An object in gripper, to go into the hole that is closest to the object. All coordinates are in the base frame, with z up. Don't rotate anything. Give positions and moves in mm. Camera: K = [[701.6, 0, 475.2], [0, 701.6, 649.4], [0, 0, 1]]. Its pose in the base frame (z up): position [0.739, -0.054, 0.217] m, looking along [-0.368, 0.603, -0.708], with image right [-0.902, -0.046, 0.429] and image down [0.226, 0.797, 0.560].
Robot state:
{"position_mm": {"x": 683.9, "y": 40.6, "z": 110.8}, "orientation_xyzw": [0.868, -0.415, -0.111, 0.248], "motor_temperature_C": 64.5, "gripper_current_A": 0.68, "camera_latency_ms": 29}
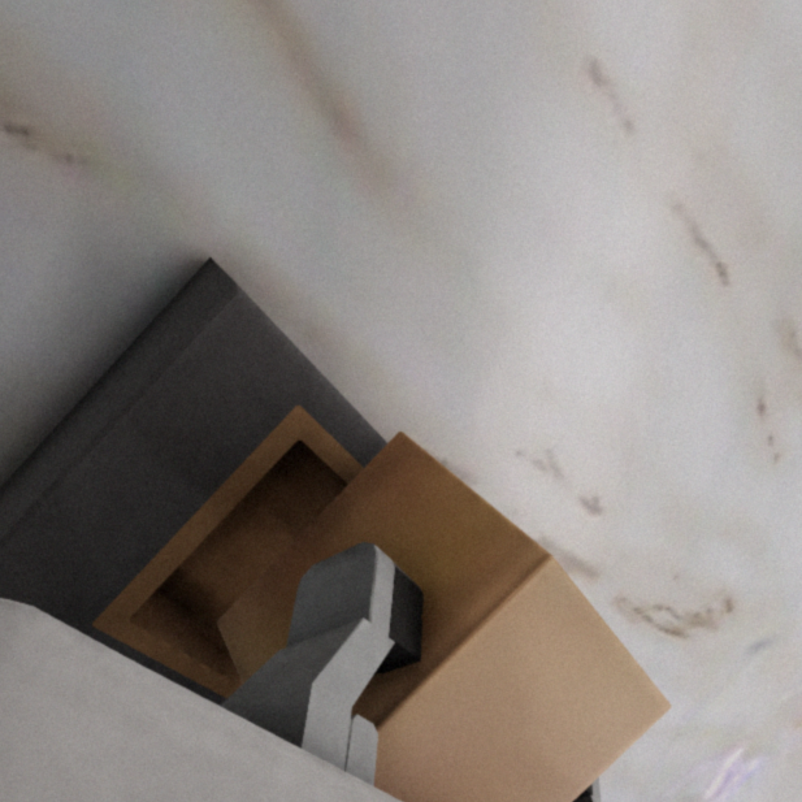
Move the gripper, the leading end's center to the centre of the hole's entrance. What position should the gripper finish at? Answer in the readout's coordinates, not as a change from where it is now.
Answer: {"x": 701.0, "y": 49.4, "z": 89.9}
